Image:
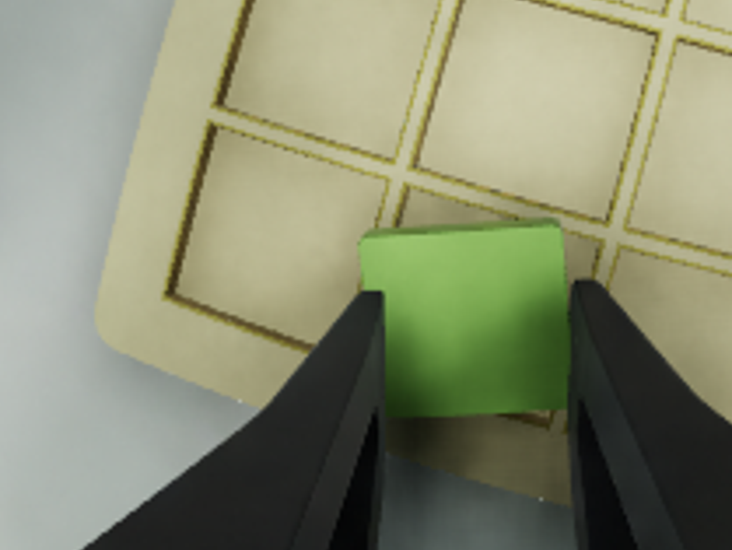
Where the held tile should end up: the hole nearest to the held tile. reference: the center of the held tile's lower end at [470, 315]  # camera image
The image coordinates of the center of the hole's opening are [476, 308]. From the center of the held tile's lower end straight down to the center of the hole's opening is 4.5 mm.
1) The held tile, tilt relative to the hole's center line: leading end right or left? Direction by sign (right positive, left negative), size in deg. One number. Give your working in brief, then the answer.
Leading end at [470, 315]
10 mm back along its center line: [464, 347]
If it were straight, that would be at [459, 330]
The difference has a component of 4.2 px right
At about 8.52 px/mm, that's 4.2 / 8.52 = 0.5 mm
Its tail end leans asin(0.5 / 10) = 3° that way, so its leading end points left
Final answer: -3

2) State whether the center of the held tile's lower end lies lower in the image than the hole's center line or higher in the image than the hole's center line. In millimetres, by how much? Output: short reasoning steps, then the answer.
Leading end at [470, 315], hole at [476, 308]
Gap along the axis ≈ 4.5 mm
Pushed straight in, it lands at [474, 309]
Its miss has a component of 1.8 px down in the image
Scale that way ≈ 7.39 px/mm
Offset = 1.8 / 7.39 = 0.2 mm
Final answer: Lower, 0.2 mm

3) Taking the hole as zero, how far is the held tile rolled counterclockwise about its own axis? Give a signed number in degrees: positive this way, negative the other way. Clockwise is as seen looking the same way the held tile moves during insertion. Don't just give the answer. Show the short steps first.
Across its leading end, its midline runs from [373, 320] to [568, 309]
Matched to the hole, that would run from [375, 289] to [565, 339]
So it's rolled about 20° counterclockwise
Final answer: +20

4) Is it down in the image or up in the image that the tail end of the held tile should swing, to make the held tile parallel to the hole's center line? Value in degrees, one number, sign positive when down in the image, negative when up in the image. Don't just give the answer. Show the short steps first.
Leading end at [470, 315]
10 mm back along its center line: [464, 347]
If it were straight, that would be at [459, 330]
The difference has a component of 16.8 px down in the image
At about 8.26 px/mm, that's 16.8 / 8.26 = 2.0 mm
Its tail end leans asin(2.0 / 10) = 12° that way, so its leading end points up in the image
Final answer: -12

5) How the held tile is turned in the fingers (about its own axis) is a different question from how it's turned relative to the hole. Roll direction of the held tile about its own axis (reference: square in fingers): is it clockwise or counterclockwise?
Counterclockwise
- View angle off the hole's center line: 12°
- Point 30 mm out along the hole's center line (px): [441, 357]
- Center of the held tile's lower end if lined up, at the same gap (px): [472, 314]
